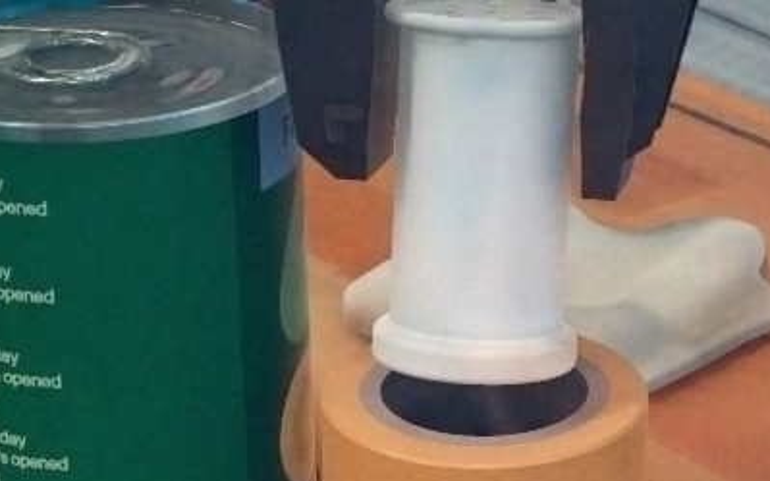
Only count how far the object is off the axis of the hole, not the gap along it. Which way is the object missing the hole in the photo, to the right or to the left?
It's missing it to the left.
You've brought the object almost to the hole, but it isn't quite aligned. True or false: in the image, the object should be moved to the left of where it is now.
False
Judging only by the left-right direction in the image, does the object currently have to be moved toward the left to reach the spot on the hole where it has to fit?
No
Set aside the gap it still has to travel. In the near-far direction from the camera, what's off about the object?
It's too near the camera.
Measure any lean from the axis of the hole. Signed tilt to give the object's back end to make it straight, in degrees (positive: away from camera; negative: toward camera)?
-11°
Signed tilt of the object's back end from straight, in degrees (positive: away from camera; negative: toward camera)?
+11°
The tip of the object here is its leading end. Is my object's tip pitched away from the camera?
No.
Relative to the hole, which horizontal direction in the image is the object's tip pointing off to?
Left
